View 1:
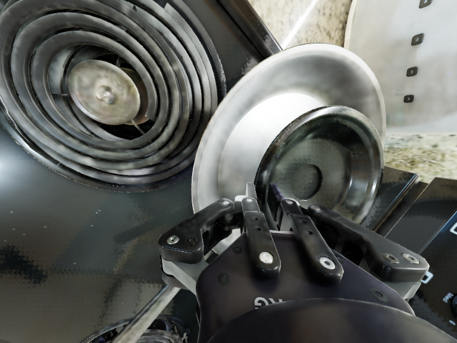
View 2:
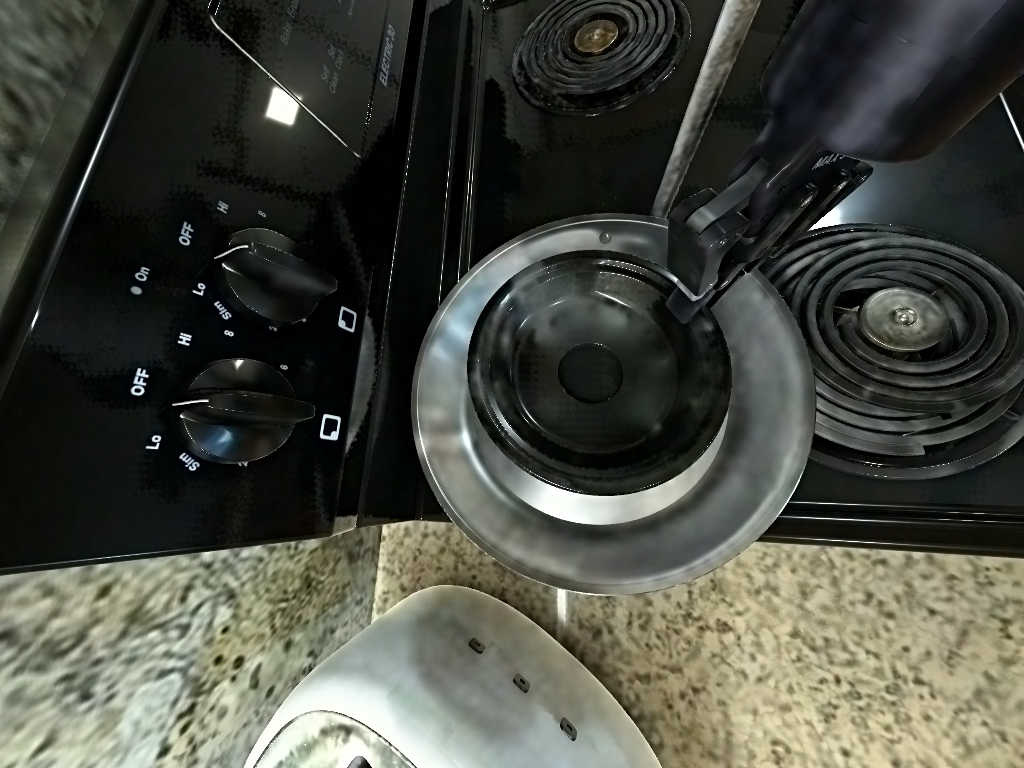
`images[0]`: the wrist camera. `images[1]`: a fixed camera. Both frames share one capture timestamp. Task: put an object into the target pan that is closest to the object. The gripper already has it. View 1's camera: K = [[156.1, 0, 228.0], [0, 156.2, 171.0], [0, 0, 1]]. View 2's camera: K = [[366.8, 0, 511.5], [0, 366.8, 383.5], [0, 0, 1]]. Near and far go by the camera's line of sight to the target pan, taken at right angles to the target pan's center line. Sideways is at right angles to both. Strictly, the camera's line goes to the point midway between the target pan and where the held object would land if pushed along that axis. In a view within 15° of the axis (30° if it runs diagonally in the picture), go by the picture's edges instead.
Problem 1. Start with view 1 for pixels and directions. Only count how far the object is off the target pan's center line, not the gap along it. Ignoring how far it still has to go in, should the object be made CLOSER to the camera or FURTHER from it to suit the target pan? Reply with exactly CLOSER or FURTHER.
FURTHER
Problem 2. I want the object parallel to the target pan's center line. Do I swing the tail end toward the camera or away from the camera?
Away
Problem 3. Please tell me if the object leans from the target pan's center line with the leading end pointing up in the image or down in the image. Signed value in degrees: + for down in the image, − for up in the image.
2
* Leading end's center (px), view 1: [304, 181]
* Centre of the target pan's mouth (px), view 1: [304, 179]
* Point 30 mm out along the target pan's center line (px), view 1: [322, 188]
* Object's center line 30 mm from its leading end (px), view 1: [322, 189]
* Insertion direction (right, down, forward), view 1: [-0.34, -0.33, 0.88]
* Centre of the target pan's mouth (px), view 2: [588, 378]
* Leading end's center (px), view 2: [589, 374]
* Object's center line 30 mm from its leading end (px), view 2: [592, 363]
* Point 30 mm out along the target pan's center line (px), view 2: [585, 367]
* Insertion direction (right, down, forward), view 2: [0.26, 0.26, 0.93]
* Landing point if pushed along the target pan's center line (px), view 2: [590, 375]
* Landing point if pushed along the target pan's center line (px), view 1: [302, 180]
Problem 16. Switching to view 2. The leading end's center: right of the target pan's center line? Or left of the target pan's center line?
Right
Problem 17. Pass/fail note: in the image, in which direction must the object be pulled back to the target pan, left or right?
Left
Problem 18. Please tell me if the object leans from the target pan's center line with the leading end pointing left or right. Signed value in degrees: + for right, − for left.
-7
